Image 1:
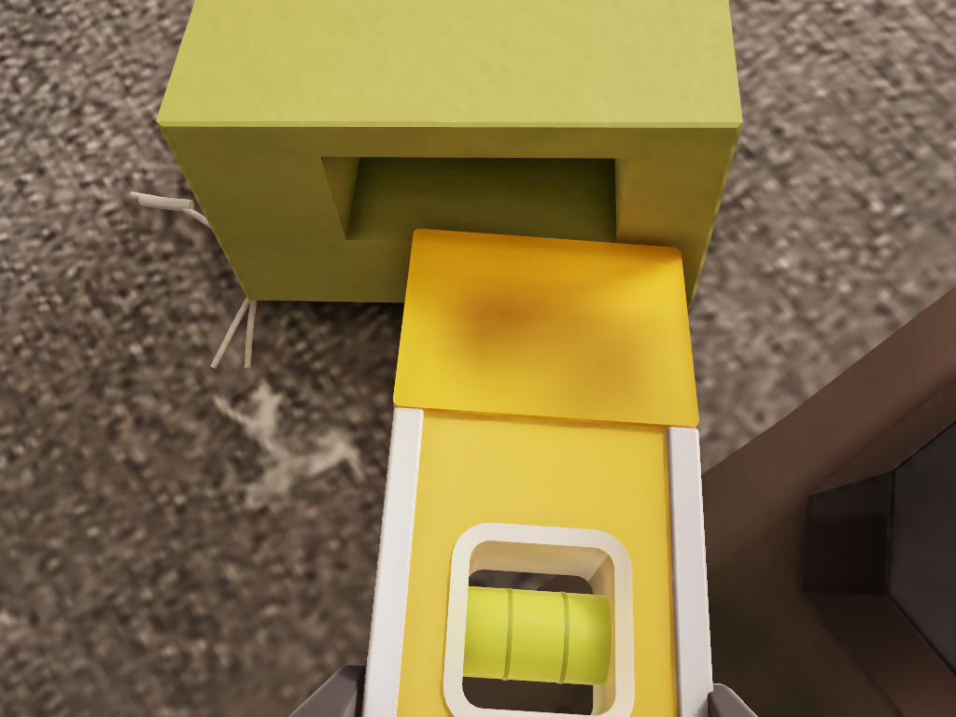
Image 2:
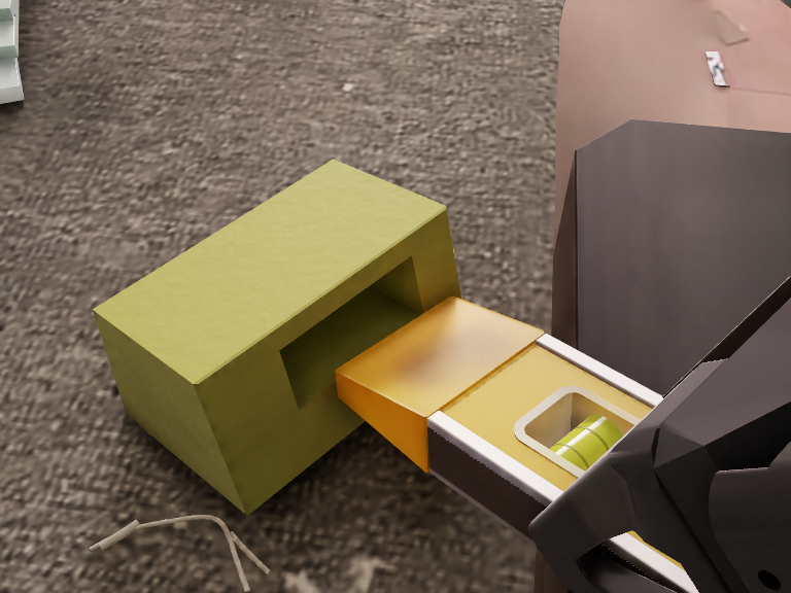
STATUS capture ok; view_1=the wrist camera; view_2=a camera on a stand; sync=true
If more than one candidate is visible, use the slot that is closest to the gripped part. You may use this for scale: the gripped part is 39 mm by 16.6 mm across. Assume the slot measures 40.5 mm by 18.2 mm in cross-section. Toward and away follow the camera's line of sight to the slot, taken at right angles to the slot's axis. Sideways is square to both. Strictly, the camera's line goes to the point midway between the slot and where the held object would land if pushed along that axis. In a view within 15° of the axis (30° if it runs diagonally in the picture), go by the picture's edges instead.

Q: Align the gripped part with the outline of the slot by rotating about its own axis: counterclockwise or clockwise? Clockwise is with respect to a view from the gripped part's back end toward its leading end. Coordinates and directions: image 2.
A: counterclockwise

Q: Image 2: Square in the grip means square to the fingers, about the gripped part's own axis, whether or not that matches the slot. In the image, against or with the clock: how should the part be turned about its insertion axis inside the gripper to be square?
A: against the clock

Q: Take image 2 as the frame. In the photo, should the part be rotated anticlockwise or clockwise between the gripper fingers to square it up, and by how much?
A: It should be rotated 5° anticlockwise between the fingers.

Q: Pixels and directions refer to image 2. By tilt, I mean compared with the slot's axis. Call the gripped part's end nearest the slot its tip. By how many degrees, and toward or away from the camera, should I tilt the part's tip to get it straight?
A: 3 degrees, away from the camera.

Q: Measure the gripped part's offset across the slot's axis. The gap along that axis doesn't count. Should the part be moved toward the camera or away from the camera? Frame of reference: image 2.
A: toward the camera

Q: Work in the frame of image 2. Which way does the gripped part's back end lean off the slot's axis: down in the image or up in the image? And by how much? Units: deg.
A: down, 2 deg

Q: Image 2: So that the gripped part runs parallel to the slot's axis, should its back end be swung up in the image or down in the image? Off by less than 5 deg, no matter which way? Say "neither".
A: neither
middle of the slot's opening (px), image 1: [475, 202]
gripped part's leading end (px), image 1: [544, 251]
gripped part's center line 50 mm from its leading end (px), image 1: [535, 589]
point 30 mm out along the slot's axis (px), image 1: [461, 391]
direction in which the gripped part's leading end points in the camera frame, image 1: [0.06, -0.90, 0.44]
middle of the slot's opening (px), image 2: [356, 331]
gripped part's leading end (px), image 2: [395, 343]
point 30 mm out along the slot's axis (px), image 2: [449, 384]
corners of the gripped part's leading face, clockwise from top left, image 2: [333, 369], [451, 294], [452, 320], [336, 396]
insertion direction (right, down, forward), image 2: [-0.68, -0.35, 0.64]
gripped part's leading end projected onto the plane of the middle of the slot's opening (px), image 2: [394, 342]
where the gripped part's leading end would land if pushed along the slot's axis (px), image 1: [544, 248]
